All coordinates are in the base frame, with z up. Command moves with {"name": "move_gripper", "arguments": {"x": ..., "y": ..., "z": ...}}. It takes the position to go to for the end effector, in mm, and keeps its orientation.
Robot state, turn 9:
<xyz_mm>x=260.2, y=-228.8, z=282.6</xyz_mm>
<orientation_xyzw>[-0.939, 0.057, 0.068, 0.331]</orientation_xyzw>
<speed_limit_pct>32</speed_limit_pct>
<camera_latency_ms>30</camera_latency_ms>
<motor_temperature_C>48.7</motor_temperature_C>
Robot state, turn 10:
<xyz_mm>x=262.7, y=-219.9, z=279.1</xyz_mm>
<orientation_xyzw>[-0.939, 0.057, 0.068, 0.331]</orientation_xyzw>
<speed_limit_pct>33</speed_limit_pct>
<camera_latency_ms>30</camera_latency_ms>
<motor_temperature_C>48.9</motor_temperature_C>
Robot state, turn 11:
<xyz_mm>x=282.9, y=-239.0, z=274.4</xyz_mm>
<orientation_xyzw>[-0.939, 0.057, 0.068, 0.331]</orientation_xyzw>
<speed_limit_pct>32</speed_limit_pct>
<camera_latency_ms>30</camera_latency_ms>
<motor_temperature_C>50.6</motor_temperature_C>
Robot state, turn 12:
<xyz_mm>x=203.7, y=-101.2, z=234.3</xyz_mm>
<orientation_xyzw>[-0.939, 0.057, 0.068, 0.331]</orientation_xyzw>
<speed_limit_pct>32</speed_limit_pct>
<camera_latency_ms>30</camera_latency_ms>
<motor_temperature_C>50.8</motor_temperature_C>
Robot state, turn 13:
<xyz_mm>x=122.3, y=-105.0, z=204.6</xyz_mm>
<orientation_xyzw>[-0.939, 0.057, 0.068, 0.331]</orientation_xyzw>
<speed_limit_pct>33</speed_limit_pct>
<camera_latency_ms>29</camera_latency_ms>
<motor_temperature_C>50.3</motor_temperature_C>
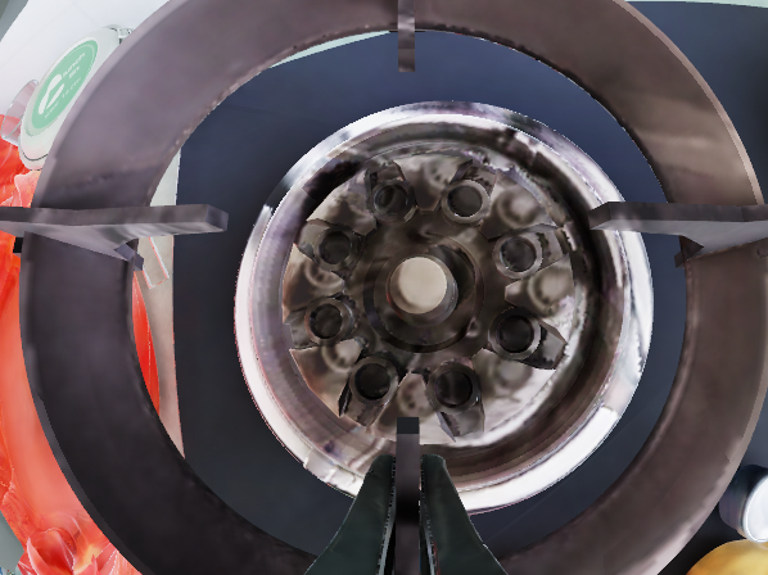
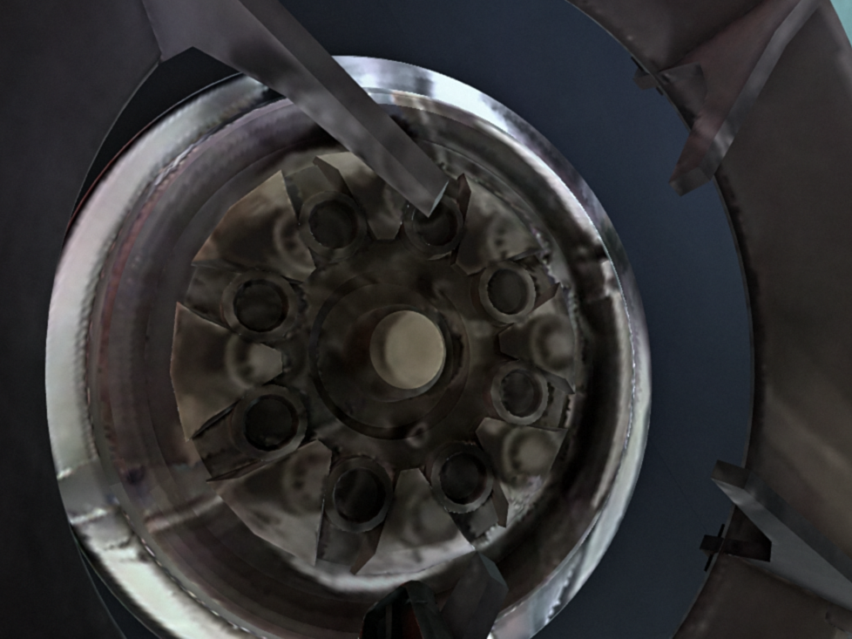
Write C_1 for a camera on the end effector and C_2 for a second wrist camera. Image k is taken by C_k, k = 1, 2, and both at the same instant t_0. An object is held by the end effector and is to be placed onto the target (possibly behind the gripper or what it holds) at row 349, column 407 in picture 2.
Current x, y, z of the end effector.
x=122.3, y=-105.0, z=204.6
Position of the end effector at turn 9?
x=260.2, y=-228.8, z=282.6
